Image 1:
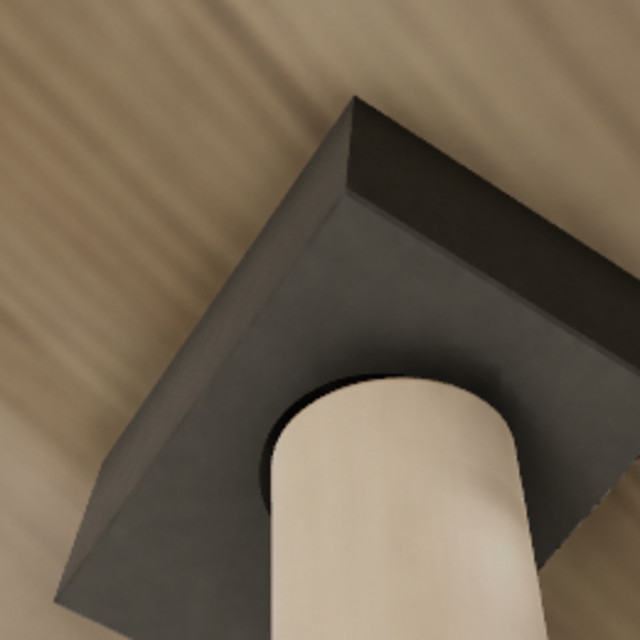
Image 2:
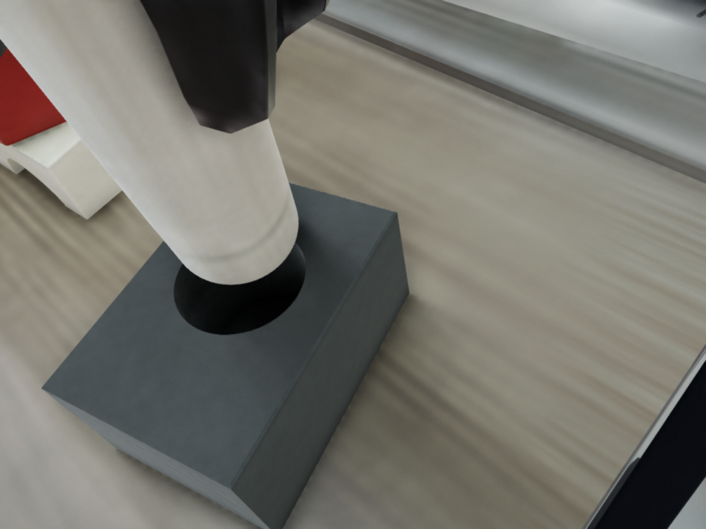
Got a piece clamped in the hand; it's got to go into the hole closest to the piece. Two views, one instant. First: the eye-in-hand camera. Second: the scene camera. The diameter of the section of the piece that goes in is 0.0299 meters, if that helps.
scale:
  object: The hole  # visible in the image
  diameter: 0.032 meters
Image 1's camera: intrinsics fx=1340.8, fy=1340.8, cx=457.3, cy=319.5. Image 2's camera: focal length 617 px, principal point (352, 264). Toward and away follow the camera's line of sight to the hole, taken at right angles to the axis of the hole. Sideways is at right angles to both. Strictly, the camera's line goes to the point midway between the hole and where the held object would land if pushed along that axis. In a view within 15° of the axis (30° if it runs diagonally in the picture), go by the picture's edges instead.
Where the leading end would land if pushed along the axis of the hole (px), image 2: (245, 248)
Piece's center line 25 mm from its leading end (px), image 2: (207, 172)
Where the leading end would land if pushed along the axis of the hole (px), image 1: (394, 423)
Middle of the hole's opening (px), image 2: (239, 276)
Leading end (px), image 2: (235, 227)
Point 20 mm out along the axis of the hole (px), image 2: (210, 221)
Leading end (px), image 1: (394, 457)
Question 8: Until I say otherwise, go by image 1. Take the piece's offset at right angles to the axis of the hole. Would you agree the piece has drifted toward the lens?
Yes
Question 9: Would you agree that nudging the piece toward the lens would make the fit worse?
Yes
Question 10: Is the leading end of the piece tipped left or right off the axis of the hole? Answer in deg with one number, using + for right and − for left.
-5
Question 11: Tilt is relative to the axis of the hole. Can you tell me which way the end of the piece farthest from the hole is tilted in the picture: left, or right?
Right
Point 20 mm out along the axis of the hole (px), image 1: (380, 575)
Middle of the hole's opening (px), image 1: (382, 479)
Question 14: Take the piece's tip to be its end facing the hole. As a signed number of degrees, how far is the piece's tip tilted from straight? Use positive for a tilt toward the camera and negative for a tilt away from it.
+16°
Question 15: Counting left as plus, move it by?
1.5 mm
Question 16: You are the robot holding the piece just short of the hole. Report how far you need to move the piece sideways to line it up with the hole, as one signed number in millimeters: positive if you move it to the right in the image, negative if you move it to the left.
-1.5 mm
